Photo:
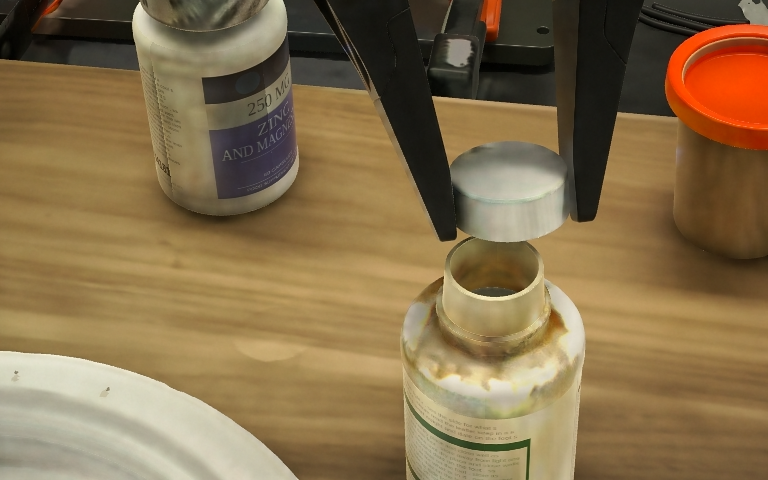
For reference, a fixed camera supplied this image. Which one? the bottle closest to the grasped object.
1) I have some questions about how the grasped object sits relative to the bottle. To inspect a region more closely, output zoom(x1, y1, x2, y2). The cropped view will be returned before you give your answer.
zoom(370, 120, 620, 370)
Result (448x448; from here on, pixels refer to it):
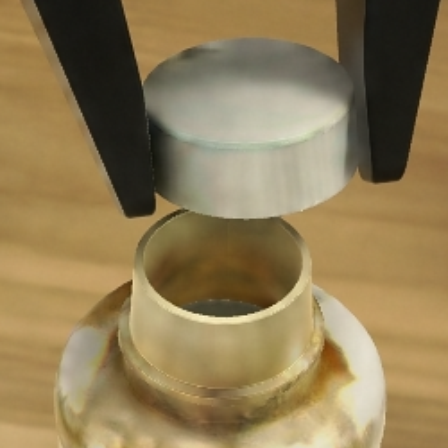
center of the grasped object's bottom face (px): (249, 162)
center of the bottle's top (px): (222, 260)
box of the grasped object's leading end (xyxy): [139, 105, 358, 222]
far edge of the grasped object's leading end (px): (251, 104)
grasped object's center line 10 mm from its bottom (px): (247, 93)
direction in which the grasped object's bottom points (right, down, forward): [0.07, 0.83, 0.55]
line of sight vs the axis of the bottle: 46°
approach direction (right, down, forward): [0.03, 0.73, 0.68]
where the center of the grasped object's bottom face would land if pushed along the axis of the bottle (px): (248, 183)
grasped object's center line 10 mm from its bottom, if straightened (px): (251, 101)

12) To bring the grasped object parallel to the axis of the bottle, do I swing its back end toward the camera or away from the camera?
toward

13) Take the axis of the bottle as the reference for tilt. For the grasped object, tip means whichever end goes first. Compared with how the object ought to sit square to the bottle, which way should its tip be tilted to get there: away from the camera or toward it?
Away from the camera

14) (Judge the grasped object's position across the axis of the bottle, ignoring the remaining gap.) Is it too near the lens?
No

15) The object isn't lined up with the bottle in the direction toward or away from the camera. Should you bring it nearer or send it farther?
Nearer

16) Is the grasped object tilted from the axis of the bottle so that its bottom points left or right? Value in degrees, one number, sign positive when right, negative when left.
3
